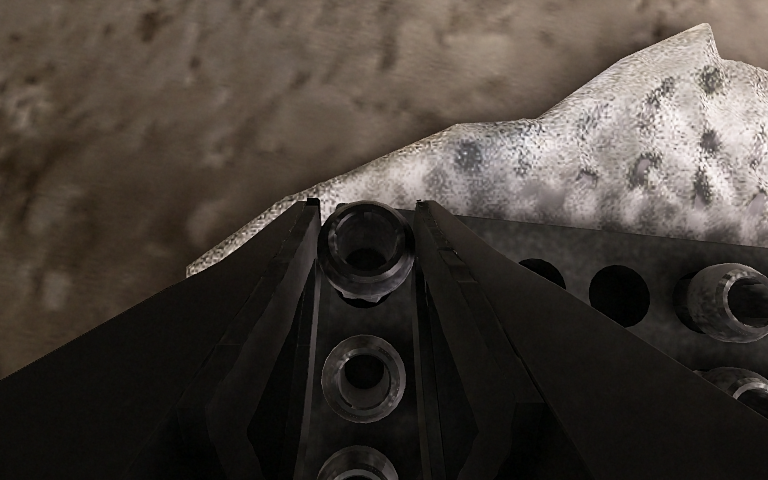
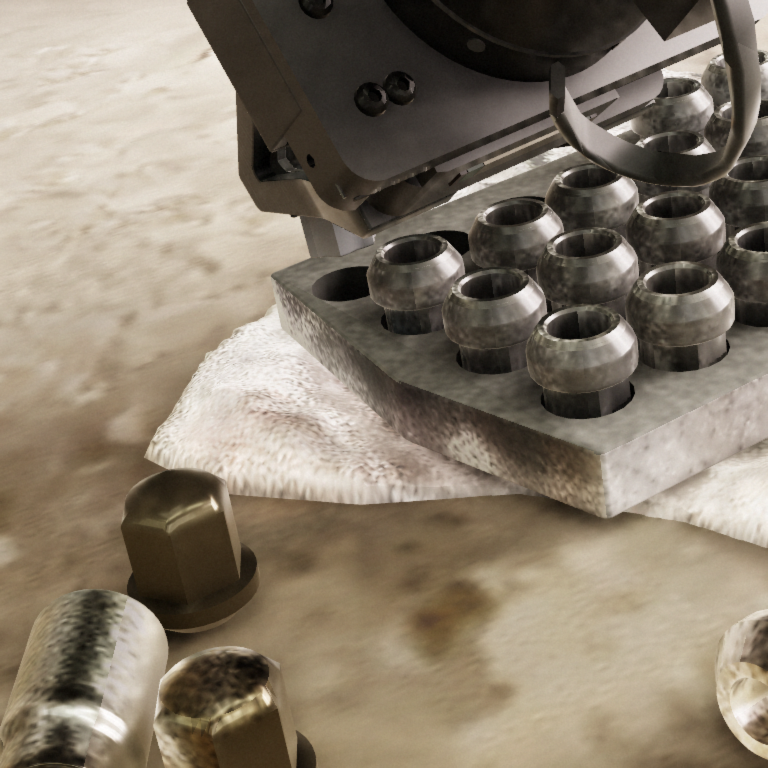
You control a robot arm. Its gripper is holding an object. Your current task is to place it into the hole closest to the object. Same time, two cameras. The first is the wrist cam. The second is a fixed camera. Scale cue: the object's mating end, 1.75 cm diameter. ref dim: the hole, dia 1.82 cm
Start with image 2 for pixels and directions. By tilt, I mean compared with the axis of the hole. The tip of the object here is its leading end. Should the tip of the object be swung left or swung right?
It should be swung left.
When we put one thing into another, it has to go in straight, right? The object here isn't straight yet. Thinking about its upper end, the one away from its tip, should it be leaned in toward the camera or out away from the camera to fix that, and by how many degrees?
In toward the camera, 7 degrees.
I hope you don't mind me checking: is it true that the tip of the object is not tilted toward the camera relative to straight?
No
